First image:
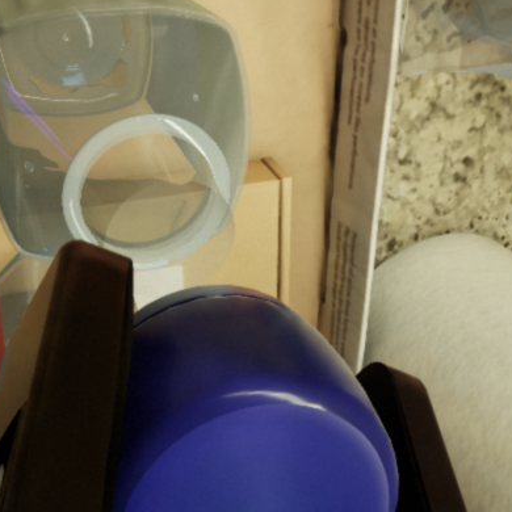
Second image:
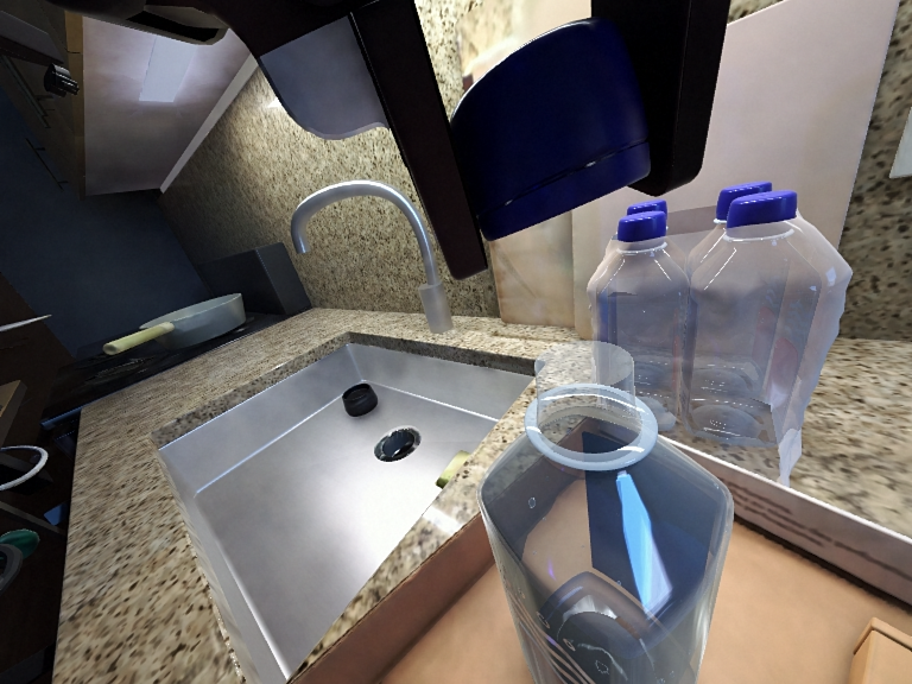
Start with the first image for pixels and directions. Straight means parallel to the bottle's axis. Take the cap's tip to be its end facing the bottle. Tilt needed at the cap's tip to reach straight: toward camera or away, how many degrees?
Toward, 12°
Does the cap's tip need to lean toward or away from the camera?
It needs to lean toward the camera.
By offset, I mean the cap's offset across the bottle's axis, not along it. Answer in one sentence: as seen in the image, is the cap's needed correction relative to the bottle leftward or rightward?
Its needed correction is rightward.
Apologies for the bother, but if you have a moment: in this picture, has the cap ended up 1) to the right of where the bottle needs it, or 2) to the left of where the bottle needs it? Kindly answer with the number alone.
2
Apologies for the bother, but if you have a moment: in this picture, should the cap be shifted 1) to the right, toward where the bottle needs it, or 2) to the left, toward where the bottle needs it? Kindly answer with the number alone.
1
